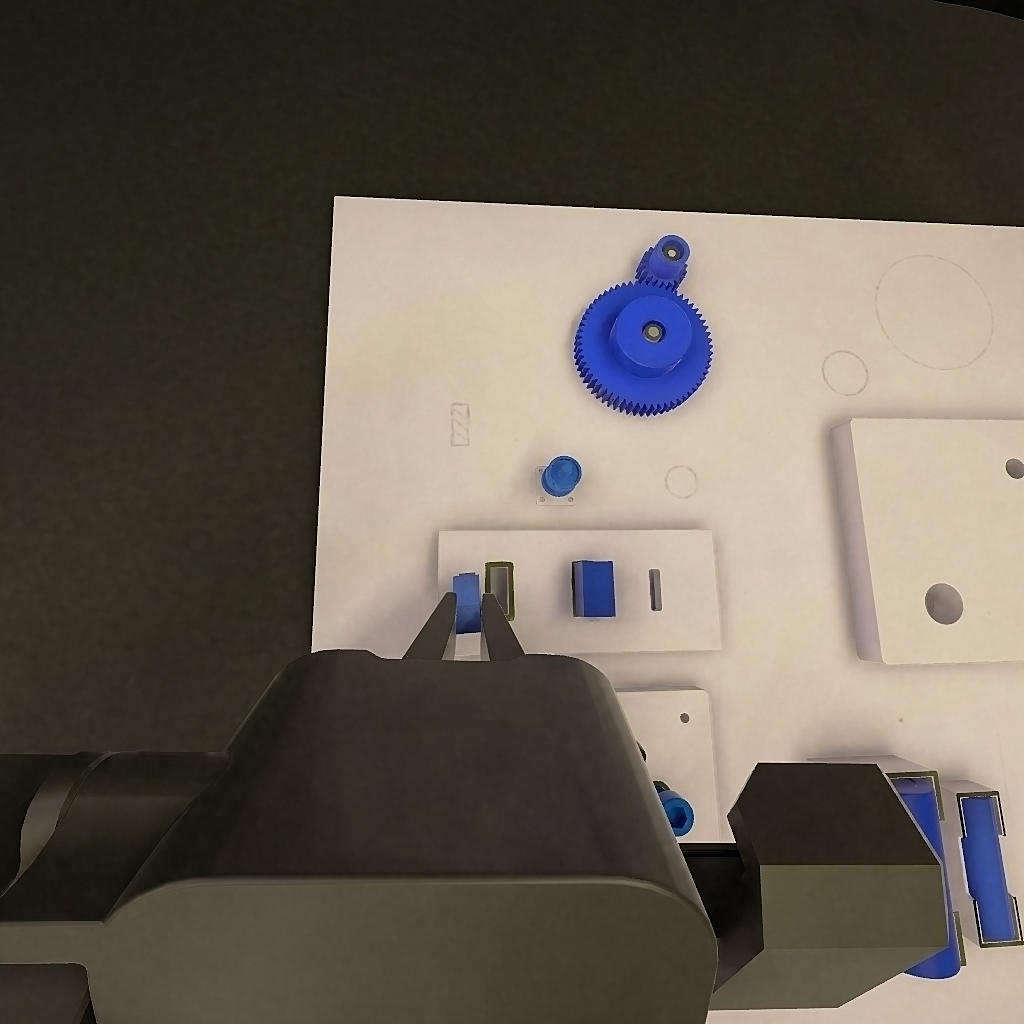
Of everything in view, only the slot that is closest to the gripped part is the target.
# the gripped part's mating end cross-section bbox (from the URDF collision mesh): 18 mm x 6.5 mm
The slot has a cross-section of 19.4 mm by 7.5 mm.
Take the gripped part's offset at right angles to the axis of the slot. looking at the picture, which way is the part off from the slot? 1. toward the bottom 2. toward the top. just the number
1
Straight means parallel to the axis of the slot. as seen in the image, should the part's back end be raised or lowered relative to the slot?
it should be raised.
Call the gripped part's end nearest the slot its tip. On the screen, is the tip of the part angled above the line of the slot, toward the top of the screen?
Yes
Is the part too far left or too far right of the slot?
left
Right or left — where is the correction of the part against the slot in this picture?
Right
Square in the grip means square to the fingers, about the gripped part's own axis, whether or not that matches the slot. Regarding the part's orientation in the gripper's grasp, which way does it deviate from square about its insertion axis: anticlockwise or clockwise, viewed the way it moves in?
Anticlockwise
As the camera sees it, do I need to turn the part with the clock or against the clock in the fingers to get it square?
with
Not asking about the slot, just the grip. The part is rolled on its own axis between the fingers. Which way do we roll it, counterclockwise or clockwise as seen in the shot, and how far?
Clockwise, 8°
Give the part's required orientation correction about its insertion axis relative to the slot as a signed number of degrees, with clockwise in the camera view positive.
6°
